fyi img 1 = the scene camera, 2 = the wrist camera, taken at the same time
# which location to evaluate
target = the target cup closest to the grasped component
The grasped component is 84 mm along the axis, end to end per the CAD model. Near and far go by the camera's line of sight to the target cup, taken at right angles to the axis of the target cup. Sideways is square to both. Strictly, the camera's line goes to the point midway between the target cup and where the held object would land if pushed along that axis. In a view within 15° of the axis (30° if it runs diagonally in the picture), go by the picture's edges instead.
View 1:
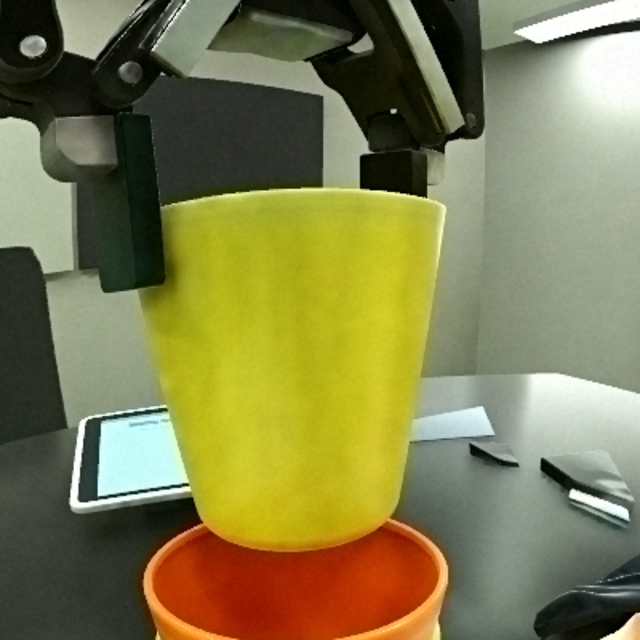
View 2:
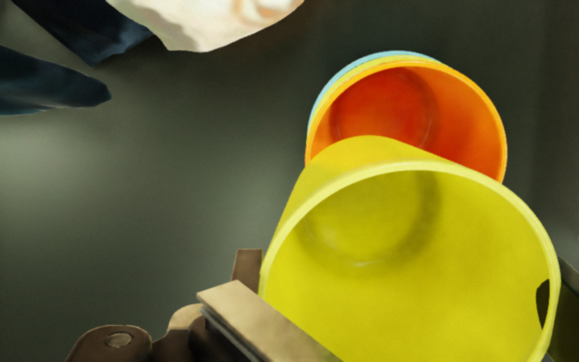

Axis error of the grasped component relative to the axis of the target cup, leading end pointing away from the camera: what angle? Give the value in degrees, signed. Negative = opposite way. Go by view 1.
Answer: 3

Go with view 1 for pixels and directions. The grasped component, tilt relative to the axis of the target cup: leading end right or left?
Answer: right

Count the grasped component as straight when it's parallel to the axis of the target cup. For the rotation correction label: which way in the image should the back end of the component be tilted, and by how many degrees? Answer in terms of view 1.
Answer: Right, 2°

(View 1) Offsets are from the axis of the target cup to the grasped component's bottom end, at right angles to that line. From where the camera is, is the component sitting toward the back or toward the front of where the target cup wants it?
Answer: back

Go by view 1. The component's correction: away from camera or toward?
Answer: Toward the camera.

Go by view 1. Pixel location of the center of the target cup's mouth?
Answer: (295, 559)

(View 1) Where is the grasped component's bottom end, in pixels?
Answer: (298, 512)

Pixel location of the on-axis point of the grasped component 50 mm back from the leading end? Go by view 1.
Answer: (289, 337)

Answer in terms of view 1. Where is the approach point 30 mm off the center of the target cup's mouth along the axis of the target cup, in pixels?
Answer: (292, 445)

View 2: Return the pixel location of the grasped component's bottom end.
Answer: (364, 204)

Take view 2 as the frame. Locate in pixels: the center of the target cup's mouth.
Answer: (405, 162)

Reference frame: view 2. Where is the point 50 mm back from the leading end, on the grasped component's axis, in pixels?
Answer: (385, 256)

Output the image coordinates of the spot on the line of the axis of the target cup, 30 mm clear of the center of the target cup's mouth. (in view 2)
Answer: (417, 185)

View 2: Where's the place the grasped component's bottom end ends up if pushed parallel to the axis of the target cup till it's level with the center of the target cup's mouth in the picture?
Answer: (363, 200)

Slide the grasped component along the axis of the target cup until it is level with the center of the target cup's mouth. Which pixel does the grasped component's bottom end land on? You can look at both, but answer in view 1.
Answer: (298, 525)
